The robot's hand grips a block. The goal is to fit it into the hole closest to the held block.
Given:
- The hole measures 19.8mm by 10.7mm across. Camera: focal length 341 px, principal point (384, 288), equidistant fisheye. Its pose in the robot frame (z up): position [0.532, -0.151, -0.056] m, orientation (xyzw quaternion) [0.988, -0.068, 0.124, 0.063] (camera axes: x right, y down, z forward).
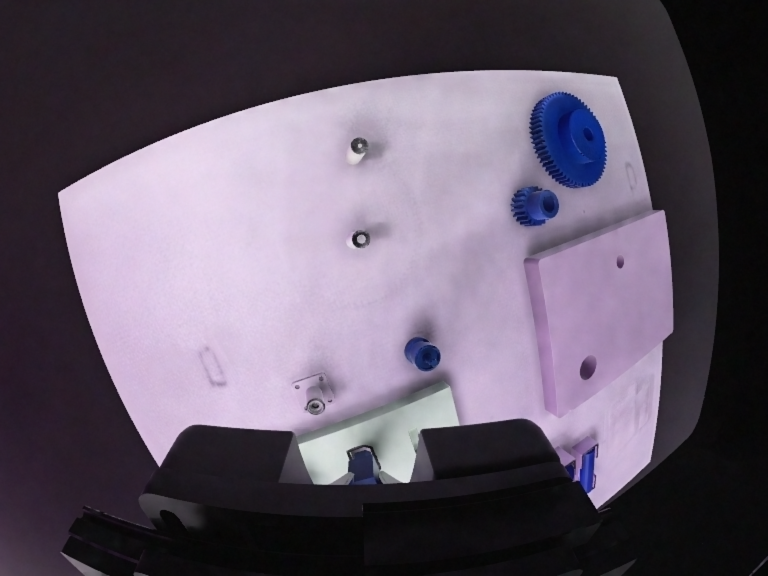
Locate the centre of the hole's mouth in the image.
(364, 462)

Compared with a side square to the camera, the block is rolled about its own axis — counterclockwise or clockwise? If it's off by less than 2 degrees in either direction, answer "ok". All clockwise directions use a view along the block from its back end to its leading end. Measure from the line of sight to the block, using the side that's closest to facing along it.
counterclockwise

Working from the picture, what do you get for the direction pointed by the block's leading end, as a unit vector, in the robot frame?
[0.20, -0.01, -0.98]

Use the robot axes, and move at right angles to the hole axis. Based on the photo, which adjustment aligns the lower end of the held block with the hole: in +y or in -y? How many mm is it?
-y, 3.1 mm

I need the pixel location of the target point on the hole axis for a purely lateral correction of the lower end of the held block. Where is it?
(366, 467)

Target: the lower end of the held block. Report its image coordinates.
(367, 463)

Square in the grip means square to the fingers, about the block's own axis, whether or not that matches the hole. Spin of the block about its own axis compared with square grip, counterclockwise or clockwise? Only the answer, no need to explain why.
counterclockwise

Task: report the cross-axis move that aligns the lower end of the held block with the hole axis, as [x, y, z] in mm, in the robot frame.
[-0.7, -3.1, 0.0]

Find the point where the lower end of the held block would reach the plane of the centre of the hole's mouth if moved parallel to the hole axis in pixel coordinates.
(365, 457)

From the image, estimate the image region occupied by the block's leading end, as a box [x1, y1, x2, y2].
[354, 449, 378, 476]

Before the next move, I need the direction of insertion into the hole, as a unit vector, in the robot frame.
[0.00, 0.00, -1.00]

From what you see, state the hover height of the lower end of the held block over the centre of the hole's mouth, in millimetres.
5.1 mm

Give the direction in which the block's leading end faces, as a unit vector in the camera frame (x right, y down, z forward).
[-0.06, -0.13, 0.99]

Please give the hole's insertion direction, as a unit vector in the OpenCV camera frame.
[-0.25, -0.11, 0.96]

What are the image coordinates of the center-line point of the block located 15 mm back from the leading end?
(367, 481)

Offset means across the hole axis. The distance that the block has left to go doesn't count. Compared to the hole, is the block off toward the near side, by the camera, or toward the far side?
Toward the near side, 3.0 mm.

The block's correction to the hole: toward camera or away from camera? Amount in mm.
Away from camera, 3.0 mm.

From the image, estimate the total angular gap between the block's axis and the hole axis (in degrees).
11 degrees
